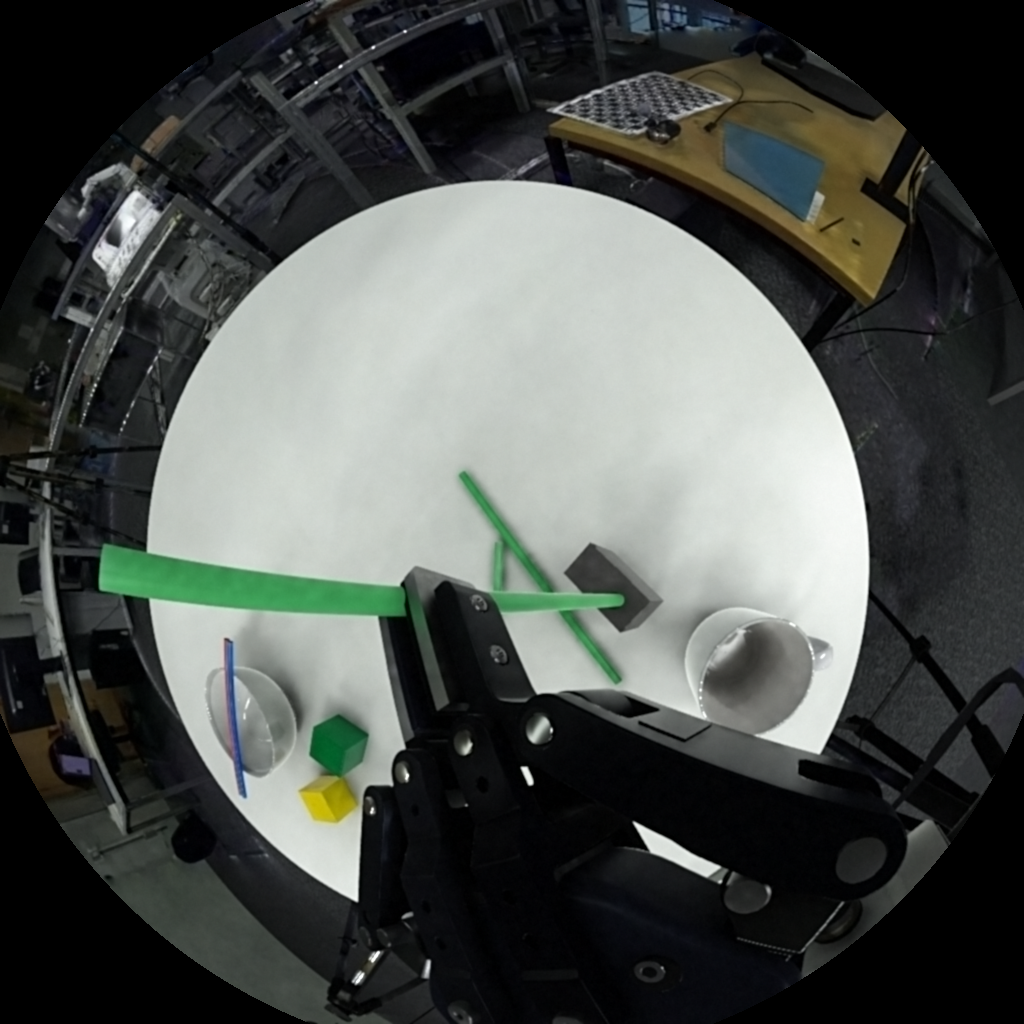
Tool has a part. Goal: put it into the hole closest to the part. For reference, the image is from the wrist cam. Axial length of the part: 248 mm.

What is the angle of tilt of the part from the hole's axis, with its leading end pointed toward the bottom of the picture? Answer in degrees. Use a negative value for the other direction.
-0.9

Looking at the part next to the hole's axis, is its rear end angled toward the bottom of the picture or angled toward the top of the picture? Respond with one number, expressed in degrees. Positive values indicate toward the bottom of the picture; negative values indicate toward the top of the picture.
0.9

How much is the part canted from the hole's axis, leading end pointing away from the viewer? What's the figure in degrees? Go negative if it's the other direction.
-1.3

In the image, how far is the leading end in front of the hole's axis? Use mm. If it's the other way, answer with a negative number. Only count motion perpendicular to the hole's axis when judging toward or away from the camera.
4

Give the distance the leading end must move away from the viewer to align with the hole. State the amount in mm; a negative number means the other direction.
4

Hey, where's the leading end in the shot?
(618, 600)

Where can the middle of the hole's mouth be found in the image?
(614, 600)

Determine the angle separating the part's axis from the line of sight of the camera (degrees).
17.5°

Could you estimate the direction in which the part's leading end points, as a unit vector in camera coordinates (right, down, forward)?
[0.55, 0.20, 0.81]

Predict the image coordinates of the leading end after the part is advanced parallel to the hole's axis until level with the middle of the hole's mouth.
(620, 600)

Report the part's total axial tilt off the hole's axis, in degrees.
1.6°
